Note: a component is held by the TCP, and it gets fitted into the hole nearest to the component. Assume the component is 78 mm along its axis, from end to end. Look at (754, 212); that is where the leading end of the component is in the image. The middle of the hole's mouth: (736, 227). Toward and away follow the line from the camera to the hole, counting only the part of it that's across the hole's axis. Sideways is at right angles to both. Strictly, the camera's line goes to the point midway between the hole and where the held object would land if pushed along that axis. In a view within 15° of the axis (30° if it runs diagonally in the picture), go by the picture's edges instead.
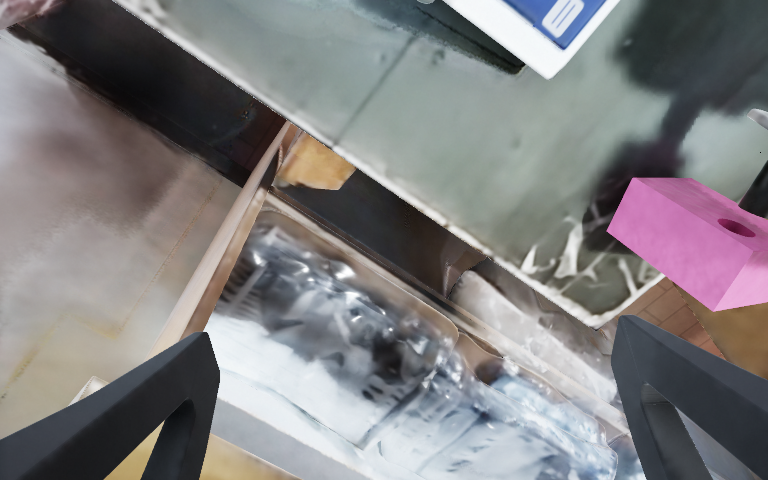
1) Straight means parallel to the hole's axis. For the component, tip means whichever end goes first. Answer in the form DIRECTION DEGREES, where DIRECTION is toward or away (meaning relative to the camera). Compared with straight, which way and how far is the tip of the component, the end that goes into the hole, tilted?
toward 5
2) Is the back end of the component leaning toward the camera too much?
No
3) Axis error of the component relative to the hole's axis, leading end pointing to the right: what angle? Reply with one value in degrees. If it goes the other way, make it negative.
-1
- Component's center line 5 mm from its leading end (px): (760, 203)
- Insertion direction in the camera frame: [-0.20, 0.84, 0.51]
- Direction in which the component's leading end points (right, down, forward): [-0.27, 0.84, 0.46]
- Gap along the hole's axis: 10.8 mm
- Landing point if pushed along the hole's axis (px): (742, 230)
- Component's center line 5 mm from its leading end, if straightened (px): (759, 203)
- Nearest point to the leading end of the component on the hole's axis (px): (747, 209)
